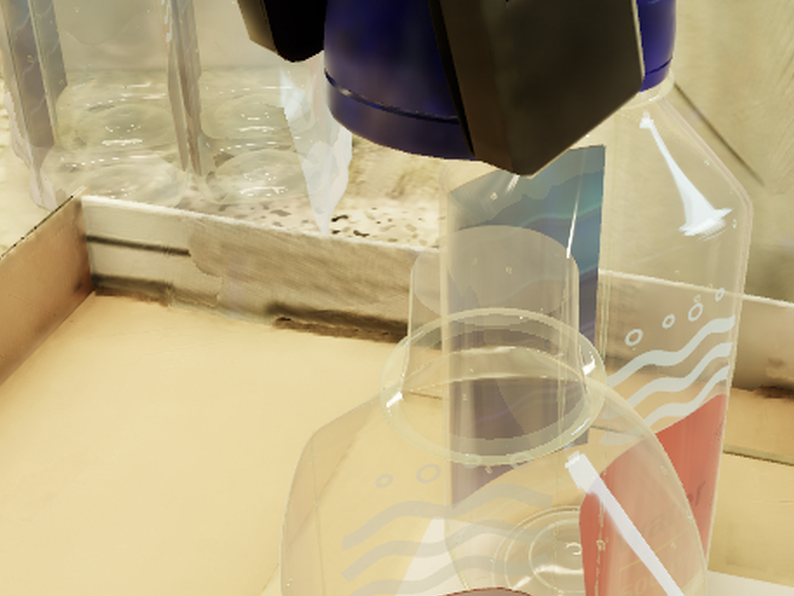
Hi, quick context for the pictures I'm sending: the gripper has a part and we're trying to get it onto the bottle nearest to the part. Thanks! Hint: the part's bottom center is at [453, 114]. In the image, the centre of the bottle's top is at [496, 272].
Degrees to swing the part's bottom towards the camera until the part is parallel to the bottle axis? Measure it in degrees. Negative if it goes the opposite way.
-7.5

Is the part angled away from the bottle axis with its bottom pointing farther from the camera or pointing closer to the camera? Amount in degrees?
closer, 7.5°

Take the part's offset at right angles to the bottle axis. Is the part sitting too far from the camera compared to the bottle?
No

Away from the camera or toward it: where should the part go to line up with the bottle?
Away from it

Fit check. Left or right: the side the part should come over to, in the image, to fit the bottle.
Right
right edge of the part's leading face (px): [577, 125]
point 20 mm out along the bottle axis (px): [497, 143]
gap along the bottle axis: 27.1 mm
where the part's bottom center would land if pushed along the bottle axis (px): [455, 297]
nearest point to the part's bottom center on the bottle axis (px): [498, 93]
